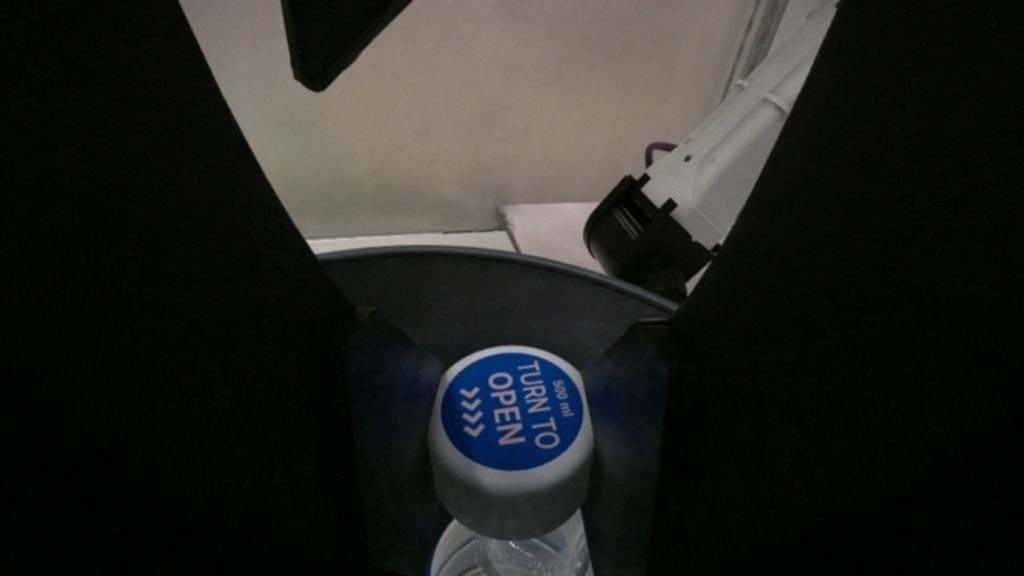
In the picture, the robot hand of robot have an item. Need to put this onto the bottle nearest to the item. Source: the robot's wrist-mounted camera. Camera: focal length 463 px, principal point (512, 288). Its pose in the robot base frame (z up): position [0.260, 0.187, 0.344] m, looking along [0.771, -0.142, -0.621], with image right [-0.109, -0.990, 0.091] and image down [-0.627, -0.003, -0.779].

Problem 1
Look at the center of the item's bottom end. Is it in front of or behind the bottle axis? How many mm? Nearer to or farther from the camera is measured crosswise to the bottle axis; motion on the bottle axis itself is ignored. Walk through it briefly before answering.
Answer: Lower end at (512, 457), bottle at (543, 506)
Gap along the axis ≈ 33.7 mm
Pushed straight on, it lands at (499, 534)
Its miss has a component of 39.0 px toward the viewer
Scale that way ≈ 4.06 px/mm
Offset = 39.0 / 4.06 = 9.6 mm
So: In front, 9.6 mm
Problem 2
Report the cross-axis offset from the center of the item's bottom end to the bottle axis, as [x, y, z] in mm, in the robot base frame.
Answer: [6.0, -11.6, 0.0]
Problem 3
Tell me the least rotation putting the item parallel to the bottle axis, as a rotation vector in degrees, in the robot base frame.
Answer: [5, 0, 0]
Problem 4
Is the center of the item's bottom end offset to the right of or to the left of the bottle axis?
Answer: Left
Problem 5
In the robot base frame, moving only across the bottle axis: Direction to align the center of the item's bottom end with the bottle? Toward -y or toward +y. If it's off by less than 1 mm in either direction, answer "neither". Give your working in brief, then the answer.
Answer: Move to the right ≈ 8.9 mm, along [-0.34, -0.94, 0.00]
Move away from the viewer ≈ 9.6 mm, along [0.94, -0.34, 0.00]
y: 8.9 × -0.94 + 9.6 × -0.34 = -11.6 mm
So: -y
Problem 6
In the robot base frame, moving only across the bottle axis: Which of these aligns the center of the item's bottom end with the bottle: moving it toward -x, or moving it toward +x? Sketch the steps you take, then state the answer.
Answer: Move to the right ≈ 8.9 mm, along [-0.34, -0.94, 0.00]
Move away from the viewer ≈ 9.6 mm, along [0.94, -0.34, 0.00]
x: 8.9 × -0.34 + 9.6 × 0.94 = 6.0 mm
So: +x
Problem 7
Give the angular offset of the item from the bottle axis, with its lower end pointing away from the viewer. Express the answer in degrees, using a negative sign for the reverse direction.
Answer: 2
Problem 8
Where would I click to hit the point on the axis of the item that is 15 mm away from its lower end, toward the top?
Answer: (512, 410)
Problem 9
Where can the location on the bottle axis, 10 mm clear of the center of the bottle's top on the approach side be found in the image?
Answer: (548, 486)
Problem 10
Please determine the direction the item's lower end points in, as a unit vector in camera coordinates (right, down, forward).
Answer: [0.00, 0.78, 0.63]
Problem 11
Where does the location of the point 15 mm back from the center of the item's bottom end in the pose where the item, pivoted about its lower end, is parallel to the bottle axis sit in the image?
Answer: (520, 409)
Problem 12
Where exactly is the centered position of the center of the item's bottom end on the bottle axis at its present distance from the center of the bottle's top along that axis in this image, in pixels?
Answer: (564, 428)
